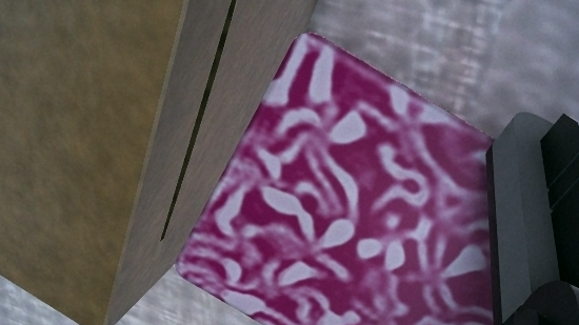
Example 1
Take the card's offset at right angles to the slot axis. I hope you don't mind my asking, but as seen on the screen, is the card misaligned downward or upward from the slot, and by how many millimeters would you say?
Downward, 3.7 mm

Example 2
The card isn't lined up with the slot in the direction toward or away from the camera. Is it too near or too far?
Too near

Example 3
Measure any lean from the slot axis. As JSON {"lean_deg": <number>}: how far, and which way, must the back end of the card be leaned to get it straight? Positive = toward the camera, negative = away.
{"lean_deg": 12}

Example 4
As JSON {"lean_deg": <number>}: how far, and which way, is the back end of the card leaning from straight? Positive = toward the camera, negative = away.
{"lean_deg": -12}

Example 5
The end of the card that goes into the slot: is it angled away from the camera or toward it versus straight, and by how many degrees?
Toward the camera, 12°
